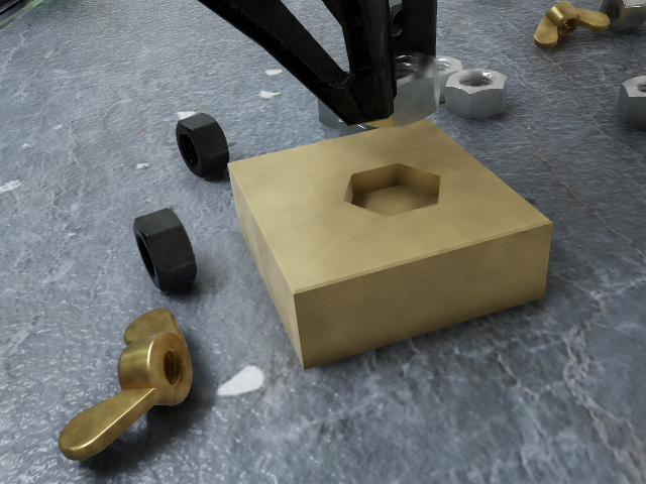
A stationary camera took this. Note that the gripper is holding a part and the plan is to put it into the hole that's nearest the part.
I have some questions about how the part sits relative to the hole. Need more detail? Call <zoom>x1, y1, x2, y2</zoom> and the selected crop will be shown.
<zoom>300, 50, 510, 260</zoom>
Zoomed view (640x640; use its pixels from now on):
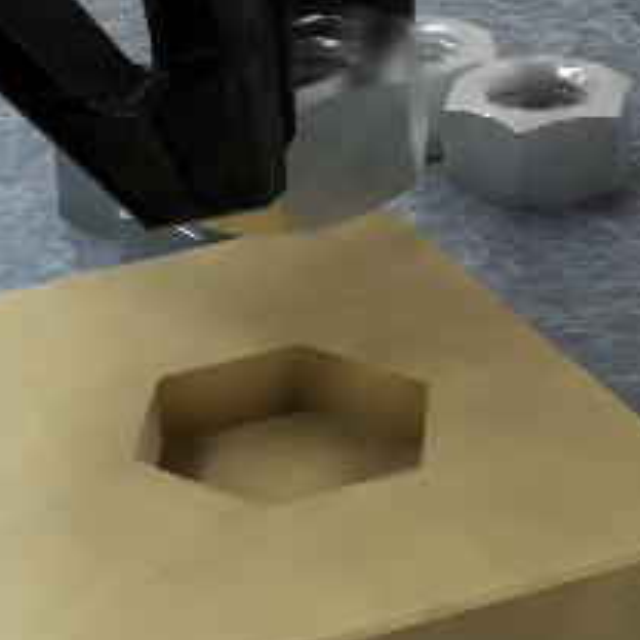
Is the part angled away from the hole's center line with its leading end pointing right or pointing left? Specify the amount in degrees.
Right, 8°
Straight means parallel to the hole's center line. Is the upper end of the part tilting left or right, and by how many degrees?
Left, 8 degrees
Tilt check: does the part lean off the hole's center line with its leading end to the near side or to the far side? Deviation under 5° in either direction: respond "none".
none
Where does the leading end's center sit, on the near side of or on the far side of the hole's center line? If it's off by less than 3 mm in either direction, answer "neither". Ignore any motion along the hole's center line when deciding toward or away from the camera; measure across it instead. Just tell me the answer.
Far side
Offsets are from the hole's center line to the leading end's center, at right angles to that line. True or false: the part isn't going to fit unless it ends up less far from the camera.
True
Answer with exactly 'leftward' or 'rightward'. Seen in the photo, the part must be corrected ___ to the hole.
leftward
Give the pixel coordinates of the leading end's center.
(302, 179)
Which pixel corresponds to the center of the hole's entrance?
(283, 420)
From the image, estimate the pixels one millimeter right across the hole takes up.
10.7
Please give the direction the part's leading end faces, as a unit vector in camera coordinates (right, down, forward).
[0.22, 0.79, 0.57]
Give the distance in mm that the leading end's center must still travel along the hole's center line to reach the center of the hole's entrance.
16.3 mm
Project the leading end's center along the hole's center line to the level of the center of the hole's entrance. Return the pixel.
(307, 330)
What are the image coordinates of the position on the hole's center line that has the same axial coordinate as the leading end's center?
(277, 262)
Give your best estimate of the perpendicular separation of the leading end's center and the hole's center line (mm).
18.3 mm
